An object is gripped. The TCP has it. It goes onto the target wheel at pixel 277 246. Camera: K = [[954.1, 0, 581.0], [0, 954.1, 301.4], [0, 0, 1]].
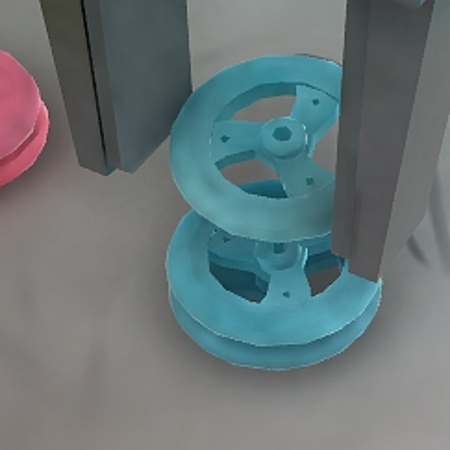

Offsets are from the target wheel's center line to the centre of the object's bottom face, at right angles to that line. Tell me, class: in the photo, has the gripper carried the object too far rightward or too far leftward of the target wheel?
It has carried it too far rightward.
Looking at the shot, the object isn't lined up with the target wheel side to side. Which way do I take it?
Left
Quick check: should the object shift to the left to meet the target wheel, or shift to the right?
It should shift to the left.
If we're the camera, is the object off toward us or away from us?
away from us
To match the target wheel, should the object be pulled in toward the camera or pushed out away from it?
Pulled in
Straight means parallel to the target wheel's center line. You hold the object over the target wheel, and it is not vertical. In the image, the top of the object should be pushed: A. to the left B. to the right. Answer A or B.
B
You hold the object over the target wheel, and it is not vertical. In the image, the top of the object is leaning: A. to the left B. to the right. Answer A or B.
A
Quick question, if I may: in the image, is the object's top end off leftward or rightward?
It is off 6.8° leftward.
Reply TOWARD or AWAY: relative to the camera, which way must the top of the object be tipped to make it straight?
AWAY
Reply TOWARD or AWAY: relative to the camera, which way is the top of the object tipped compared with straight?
TOWARD
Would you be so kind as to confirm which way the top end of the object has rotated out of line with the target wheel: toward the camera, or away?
Toward
